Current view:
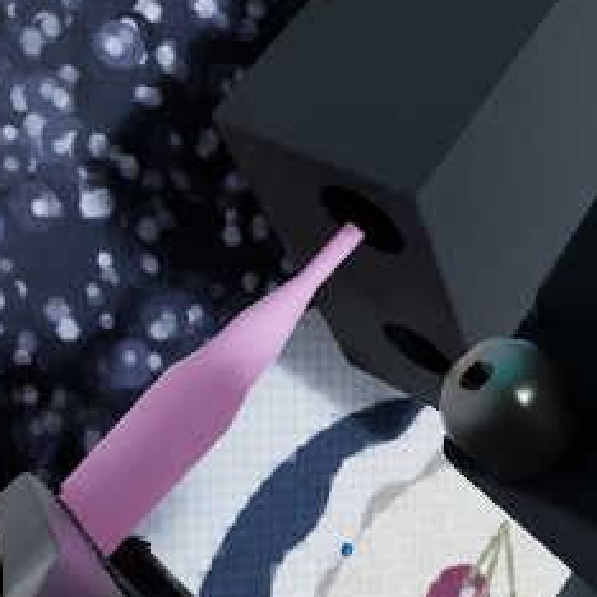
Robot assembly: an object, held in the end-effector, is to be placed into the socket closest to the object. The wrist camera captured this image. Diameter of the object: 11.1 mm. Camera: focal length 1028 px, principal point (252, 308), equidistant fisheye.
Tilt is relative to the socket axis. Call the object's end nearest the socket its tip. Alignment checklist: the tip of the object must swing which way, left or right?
left

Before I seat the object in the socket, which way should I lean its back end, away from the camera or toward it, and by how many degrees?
Toward the camera, by 19 degrees.
